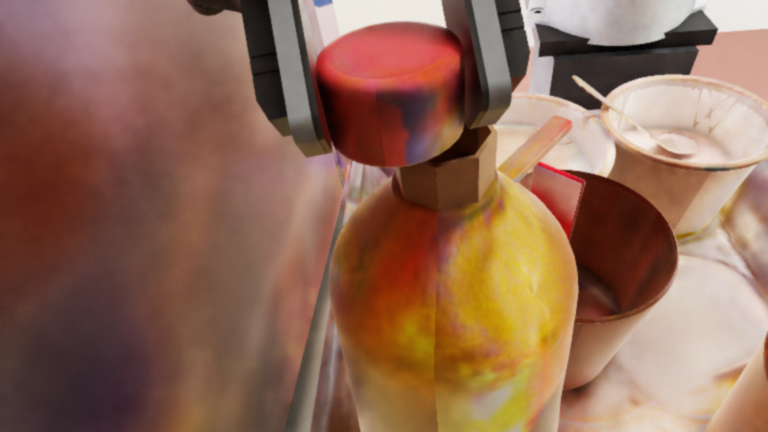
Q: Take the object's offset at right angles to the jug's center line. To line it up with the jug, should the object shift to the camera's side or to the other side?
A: the other side
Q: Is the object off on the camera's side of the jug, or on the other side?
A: the camera's side
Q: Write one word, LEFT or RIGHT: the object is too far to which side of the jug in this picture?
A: LEFT
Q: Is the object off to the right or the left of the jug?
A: It's off to the left.
